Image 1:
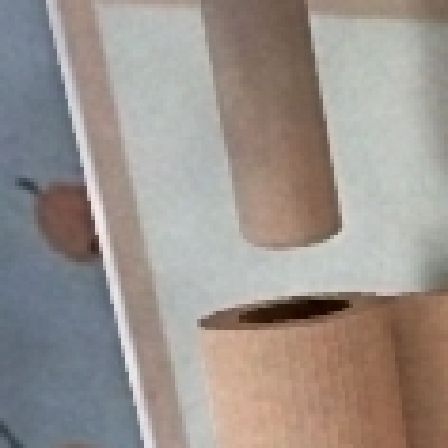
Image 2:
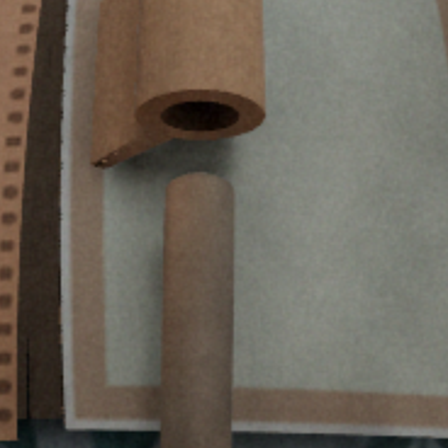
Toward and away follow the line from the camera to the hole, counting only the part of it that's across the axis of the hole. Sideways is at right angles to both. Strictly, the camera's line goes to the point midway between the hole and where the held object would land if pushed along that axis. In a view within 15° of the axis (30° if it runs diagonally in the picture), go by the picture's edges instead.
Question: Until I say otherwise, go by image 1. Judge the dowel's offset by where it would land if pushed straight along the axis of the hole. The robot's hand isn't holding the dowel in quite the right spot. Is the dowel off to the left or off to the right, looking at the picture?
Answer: It's off to the right.

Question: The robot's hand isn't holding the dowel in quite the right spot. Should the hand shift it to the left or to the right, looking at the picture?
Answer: It should shift it to the left.

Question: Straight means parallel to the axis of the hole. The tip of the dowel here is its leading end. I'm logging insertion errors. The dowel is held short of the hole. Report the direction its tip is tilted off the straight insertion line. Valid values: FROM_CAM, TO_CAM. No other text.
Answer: FROM_CAM

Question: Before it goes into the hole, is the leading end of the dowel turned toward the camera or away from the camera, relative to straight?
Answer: away

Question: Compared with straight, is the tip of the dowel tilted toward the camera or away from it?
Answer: The tip is tilted 2° away from the camera.

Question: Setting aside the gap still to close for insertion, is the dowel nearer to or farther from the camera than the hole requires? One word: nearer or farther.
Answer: farther
